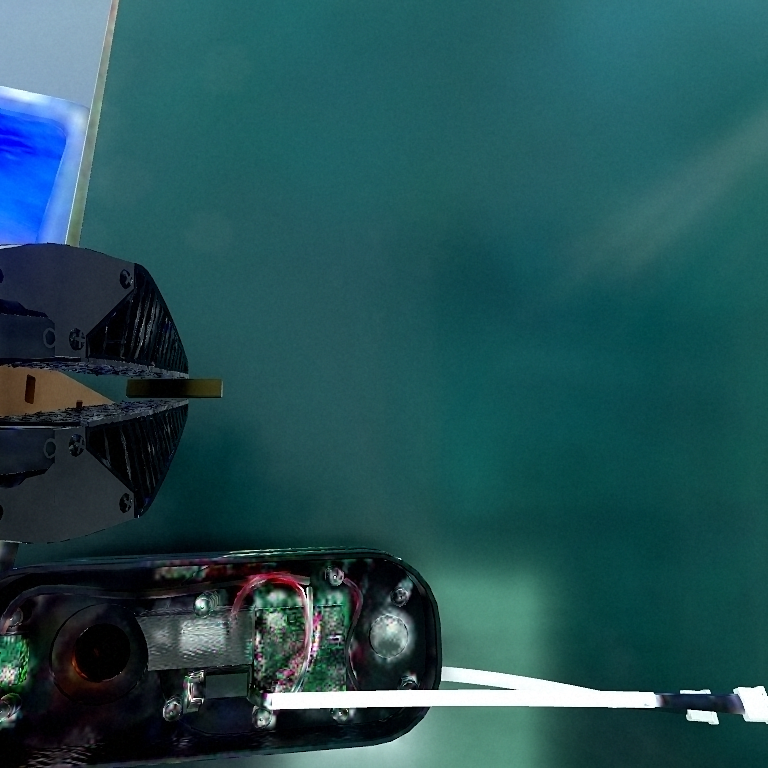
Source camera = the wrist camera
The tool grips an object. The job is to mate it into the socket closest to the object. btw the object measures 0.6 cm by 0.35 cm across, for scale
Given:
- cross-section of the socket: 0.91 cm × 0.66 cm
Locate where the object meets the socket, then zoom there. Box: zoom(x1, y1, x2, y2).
zoom(0, 240, 310, 550)
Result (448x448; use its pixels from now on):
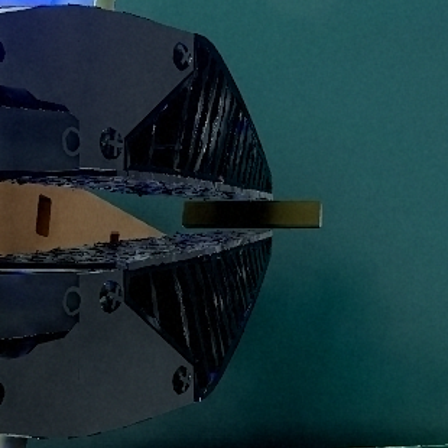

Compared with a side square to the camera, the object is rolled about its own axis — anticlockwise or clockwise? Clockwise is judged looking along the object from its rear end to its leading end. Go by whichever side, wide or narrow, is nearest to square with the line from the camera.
Clockwise

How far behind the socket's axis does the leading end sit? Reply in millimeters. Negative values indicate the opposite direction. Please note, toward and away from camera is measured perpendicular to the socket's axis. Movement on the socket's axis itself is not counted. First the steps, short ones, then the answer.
Leading end at [184, 214], socket at [43, 215]
Gap along the axis ≈ 31.1 mm
Pushed straight in, it lands at [37, 214]
Its miss has a component of 6.7 px toward the viewer
Scale that way ≈ 2.03 px/mm
Offset = 6.7 / 2.03 = 3.3 mm
Answer: -3.3

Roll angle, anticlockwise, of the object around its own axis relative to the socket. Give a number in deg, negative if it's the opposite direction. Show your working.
Across its leading end, its midline runs from [183, 227] to [185, 201]
Matched to the socket, that would run from [183, 227] to [185, 201]
So it's rolled about 0°
Answer: 0

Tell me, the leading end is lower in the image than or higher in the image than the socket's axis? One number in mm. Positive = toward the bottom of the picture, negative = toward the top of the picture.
-0.4
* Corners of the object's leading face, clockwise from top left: [183, 200], [187, 203], [185, 229], [181, 226]
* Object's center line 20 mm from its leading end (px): [276, 214]
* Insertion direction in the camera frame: [-0.99, 0.00, -0.13]
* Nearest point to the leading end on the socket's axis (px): [188, 216]
